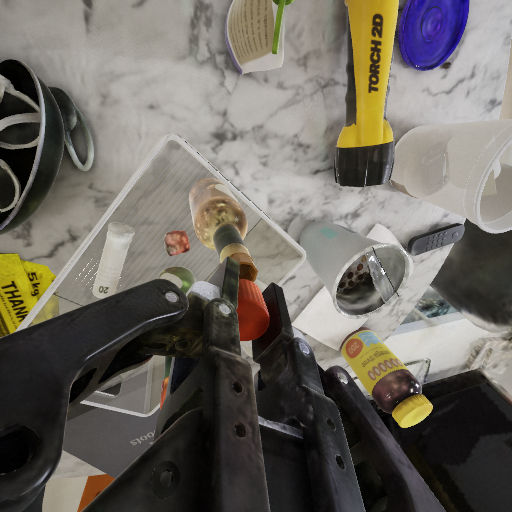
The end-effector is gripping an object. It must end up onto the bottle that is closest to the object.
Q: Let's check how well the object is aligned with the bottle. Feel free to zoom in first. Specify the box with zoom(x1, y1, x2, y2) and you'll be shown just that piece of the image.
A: zoom(180, 250, 290, 360)
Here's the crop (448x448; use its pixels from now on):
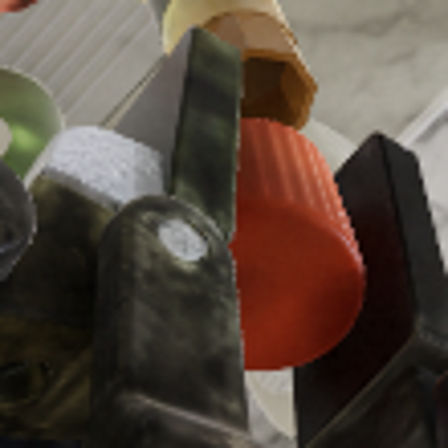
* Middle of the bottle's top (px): [257, 101]
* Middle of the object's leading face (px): [246, 195]
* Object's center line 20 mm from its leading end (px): [258, 300]
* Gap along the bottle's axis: 24.9 mm
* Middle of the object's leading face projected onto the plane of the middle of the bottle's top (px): [210, 94]
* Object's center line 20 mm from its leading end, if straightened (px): [285, 304]

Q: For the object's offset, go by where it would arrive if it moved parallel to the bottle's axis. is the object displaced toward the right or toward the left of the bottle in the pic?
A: toward the left

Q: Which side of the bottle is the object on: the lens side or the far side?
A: the lens side

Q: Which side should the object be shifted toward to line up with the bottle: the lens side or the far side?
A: the far side

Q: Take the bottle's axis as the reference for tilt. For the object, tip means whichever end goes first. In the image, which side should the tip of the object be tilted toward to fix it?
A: Left

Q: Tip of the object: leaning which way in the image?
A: Right

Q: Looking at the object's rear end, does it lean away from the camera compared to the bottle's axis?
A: No
